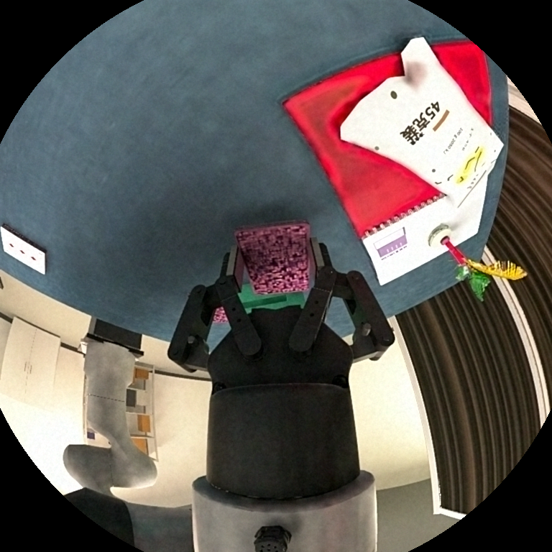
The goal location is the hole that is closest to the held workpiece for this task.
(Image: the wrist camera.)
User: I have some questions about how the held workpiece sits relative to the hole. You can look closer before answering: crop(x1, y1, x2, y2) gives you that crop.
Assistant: crop(210, 200, 350, 340)
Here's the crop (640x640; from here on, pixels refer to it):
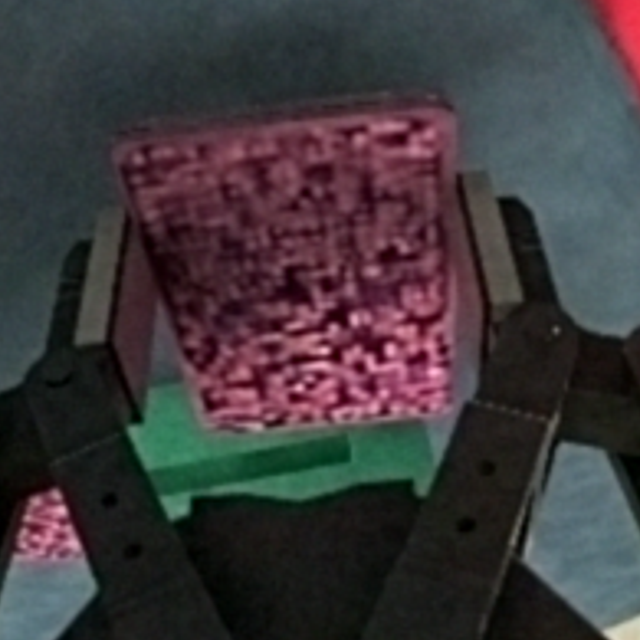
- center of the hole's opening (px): (241, 467)
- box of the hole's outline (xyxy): [130, 432, 355, 501]
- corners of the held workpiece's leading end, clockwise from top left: (207, 415), (447, 393), (450, 414), (206, 436)
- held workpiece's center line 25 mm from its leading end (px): (317, 350)
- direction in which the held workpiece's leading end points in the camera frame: [0.11, 0.62, 0.78]
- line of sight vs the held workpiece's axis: 35°
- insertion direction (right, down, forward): [0.11, 0.57, 0.82]
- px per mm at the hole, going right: 3.6
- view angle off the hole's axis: 29°
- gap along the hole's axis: 35 mm
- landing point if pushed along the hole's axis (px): (339, 480)

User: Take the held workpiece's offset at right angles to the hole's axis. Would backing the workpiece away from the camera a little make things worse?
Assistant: No

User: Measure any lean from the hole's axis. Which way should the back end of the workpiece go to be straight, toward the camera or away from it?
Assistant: Toward the camera, by 4°.

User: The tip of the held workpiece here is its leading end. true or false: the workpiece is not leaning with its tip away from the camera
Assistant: true

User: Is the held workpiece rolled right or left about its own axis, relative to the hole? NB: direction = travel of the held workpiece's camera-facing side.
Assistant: left

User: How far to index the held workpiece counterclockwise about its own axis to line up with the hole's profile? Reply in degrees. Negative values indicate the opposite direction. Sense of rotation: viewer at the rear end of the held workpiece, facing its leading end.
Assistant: 6
